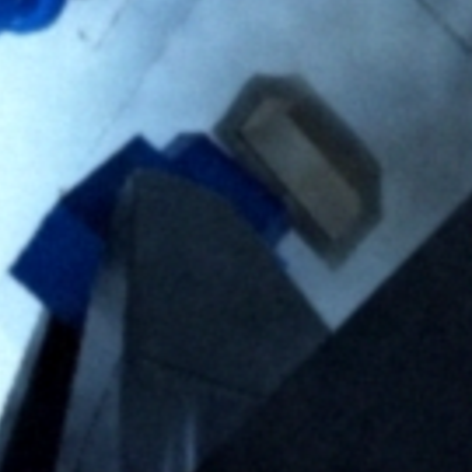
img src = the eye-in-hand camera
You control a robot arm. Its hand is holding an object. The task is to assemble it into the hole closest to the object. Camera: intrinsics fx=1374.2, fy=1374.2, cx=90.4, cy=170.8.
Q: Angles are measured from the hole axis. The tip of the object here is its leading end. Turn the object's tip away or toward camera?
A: toward
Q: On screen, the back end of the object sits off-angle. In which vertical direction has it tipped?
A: Down
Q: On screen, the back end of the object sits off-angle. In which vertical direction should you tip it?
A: Up
